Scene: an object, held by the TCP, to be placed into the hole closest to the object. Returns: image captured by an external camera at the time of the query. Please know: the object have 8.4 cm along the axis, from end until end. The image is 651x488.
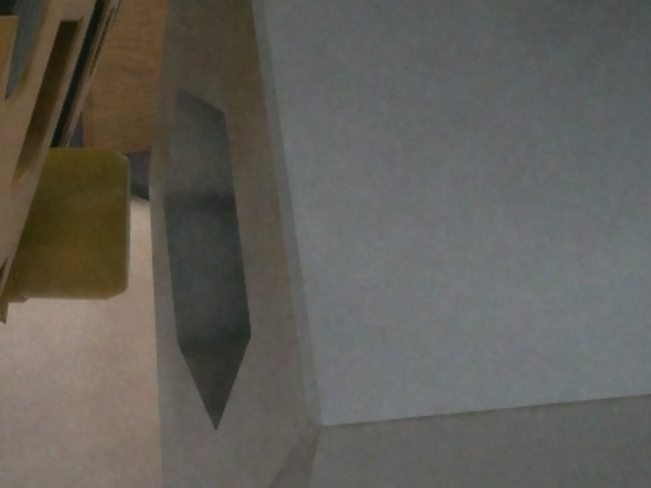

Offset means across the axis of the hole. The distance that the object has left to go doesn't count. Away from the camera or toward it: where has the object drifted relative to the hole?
Away from it

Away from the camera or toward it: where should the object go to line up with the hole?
Toward it

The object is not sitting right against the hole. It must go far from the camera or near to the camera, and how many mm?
Near to the camera, by 4 mm.

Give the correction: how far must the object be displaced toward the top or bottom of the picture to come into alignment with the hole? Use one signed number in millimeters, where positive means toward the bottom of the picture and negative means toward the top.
+3 mm

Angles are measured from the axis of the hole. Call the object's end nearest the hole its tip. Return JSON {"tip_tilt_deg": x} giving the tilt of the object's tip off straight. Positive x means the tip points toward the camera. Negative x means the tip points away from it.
{"tip_tilt_deg": 9.0}

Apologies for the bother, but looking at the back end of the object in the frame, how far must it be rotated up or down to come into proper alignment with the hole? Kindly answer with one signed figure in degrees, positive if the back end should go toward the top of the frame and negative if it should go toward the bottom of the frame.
-4.9°
